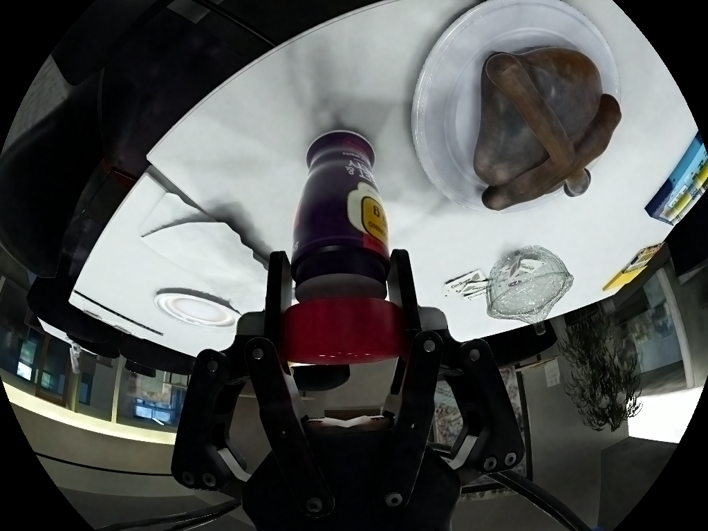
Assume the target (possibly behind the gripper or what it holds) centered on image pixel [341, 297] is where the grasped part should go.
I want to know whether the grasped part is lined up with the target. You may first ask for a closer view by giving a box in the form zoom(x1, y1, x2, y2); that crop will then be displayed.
zoom(240, 220, 420, 400)
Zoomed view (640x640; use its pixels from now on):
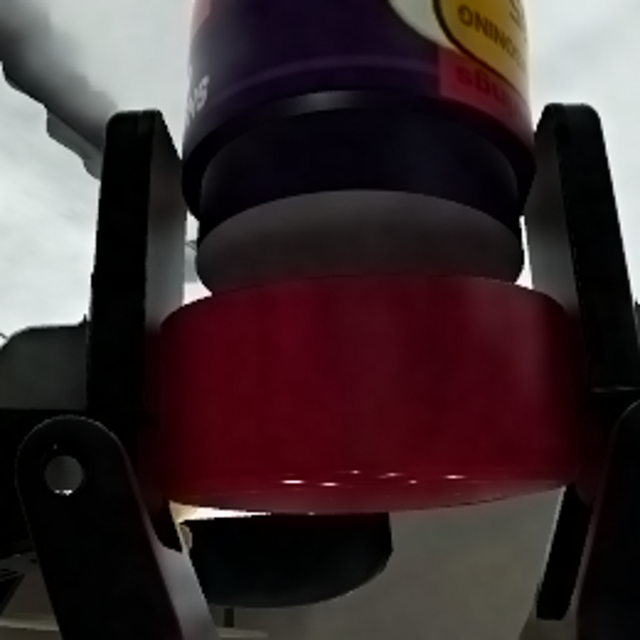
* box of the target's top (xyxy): [195, 191, 522, 333]
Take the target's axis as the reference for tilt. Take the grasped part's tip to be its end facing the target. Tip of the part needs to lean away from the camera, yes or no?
Yes
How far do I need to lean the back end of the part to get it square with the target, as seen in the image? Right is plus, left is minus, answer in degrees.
-2°
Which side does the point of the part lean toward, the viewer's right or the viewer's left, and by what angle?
The viewer's left, 2°
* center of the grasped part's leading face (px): (362, 334)
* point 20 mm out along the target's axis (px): (362, 424)
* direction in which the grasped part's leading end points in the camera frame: [-0.06, -0.91, 0.42]
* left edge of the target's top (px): (196, 274)
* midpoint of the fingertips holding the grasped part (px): (354, 119)
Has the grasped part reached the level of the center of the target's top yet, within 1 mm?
no
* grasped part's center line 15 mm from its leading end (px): (368, 453)
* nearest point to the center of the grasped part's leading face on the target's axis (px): (360, 333)
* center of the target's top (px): (360, 273)
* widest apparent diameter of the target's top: 326 px
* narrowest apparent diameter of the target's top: 141 px
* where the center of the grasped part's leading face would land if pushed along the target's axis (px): (362, 275)
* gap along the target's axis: 8 mm
